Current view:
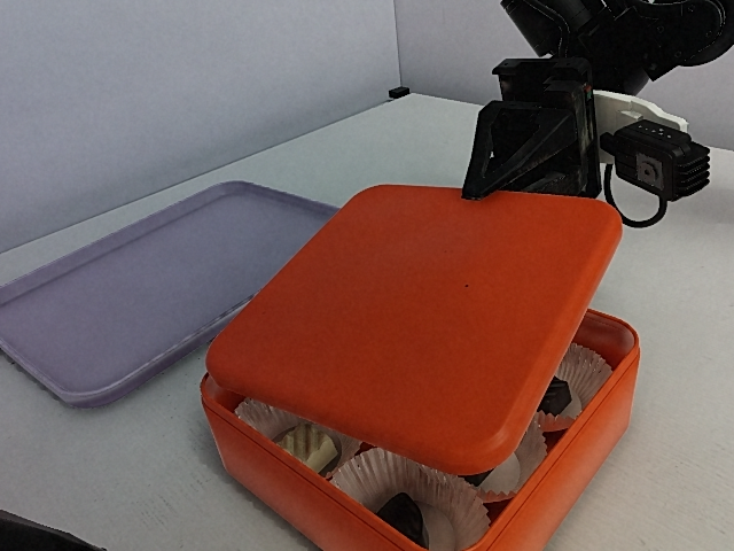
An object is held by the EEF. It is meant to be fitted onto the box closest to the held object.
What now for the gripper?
Swing the object's top 10.2° right and 5.2° away from the camera, pivoting on its bottom. Roll it 7.6° clockwise, as seen from its top. Shift the object 1.6 mm left and 24.6 mm toward the camera. Then guide it straight on.

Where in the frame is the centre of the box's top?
(416, 356)

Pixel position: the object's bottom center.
(413, 295)

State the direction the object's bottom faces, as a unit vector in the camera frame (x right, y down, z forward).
[0.29, 0.76, 0.58]

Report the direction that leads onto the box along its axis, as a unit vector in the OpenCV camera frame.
[0.12, 0.84, 0.53]

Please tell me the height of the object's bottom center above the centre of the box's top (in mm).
23.7 mm

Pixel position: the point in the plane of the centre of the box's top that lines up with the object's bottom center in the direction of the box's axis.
(416, 329)

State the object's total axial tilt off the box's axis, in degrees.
11.5°
